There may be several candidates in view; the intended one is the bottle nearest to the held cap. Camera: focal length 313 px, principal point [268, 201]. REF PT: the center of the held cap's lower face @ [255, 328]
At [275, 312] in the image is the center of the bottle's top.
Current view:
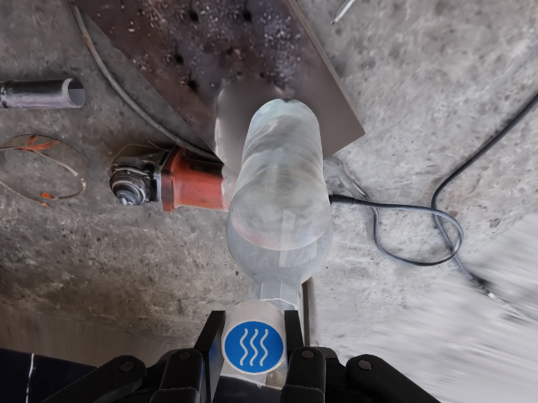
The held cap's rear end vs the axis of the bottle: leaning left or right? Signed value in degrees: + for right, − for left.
1
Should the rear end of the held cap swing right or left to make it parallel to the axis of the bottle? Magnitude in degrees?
Left, 1°
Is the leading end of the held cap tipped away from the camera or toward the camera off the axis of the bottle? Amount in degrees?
Away, 27°
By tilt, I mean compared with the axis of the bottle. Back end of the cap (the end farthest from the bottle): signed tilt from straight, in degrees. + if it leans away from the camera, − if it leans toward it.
-27°
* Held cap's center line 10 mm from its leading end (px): [254, 341]
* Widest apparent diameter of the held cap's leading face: 64 px
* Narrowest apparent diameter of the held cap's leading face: 56 px
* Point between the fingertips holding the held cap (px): [255, 328]
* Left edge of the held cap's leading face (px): [223, 326]
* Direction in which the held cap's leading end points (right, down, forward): [0.02, -0.21, 0.98]
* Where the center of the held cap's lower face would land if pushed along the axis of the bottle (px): [257, 310]
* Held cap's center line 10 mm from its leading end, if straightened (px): [253, 348]
